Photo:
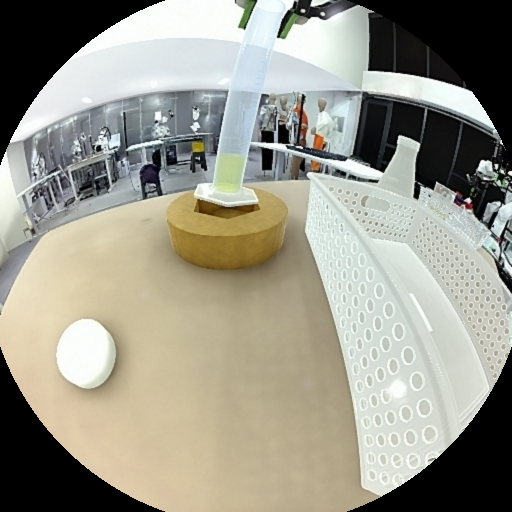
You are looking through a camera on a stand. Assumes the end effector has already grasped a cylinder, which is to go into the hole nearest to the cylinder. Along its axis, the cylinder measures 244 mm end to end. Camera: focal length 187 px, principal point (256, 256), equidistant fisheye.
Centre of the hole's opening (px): (226, 202)
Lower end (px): (225, 194)
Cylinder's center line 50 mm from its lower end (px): (233, 150)
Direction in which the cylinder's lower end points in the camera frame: [-0.20, 0.80, 0.57]
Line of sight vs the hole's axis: 67 degrees
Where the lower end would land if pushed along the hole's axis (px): (225, 201)
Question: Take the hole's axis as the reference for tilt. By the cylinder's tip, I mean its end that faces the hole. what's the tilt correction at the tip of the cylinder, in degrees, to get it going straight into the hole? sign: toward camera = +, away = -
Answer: -2°
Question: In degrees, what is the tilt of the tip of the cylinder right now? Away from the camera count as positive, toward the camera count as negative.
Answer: -2°
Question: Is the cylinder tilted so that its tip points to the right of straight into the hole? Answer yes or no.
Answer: no
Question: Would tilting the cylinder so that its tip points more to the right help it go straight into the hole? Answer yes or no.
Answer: yes
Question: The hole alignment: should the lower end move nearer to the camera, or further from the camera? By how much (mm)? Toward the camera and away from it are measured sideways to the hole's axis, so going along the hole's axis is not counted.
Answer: Hard to tell from this view: somewhere between 14.0 mm nearer and 1.0 mm nearer. I'd look again from closer, or from another side.
